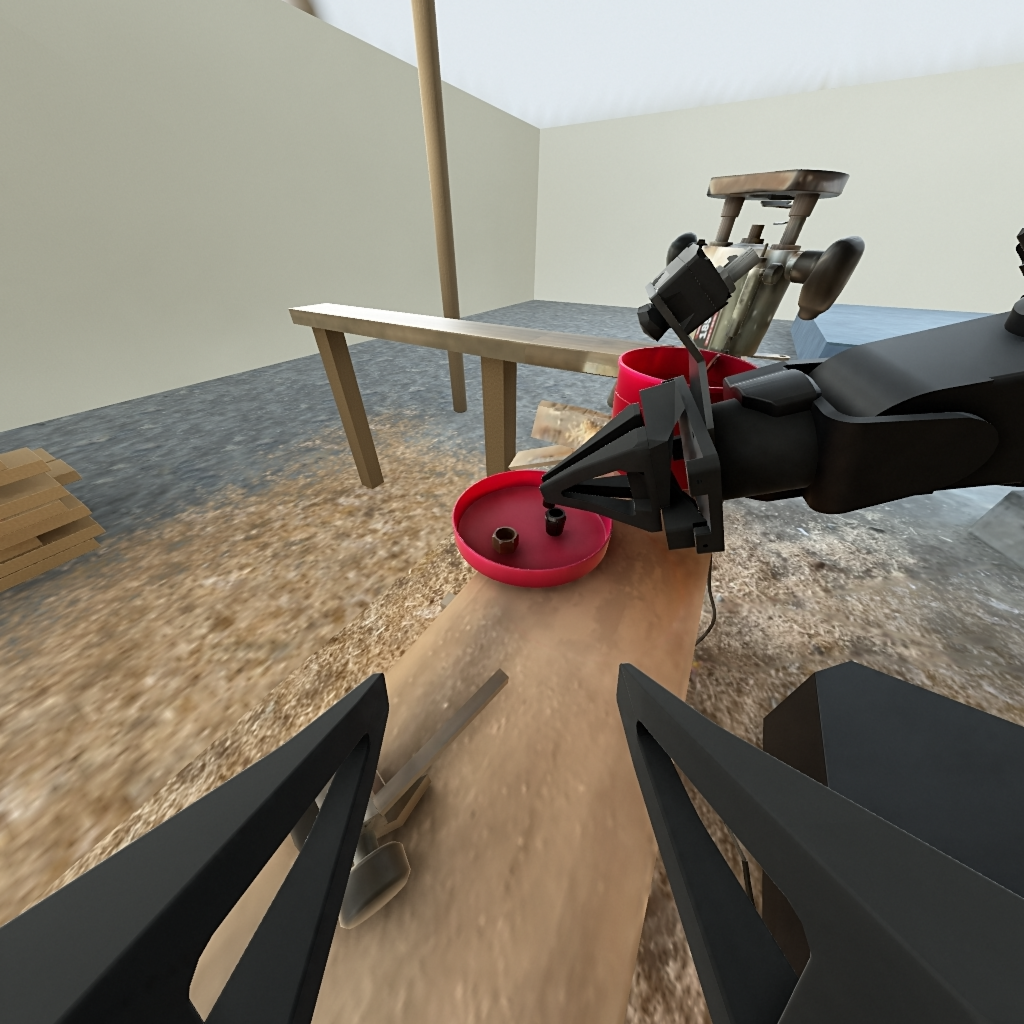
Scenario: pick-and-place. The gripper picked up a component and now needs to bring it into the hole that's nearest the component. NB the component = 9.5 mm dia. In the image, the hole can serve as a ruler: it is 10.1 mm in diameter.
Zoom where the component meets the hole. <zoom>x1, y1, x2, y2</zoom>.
<zoom>510, 460, 610, 560</zoom>
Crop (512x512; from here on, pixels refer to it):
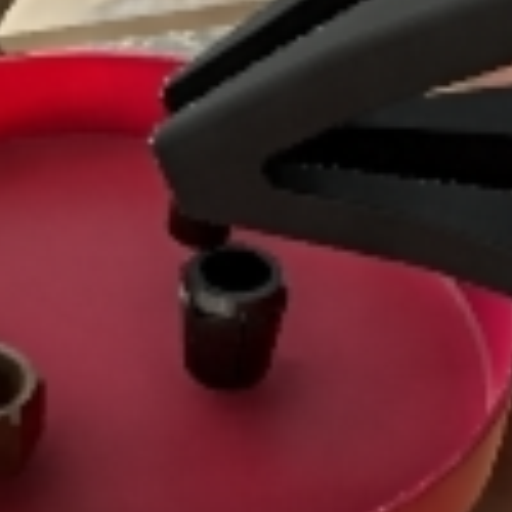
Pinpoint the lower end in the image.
(197, 229)
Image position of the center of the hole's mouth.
(235, 270)
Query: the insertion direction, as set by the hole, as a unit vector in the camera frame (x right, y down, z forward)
[0.00, 0.78, 0.62]
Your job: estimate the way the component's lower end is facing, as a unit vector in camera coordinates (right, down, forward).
[-0.13, 0.70, 0.70]
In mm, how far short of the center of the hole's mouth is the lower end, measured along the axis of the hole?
2 mm
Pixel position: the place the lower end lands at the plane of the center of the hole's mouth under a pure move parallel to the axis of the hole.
(196, 242)
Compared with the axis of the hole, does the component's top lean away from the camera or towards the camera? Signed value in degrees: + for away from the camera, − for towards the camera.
-5
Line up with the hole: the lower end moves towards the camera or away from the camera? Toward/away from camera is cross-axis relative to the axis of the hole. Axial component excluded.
towards
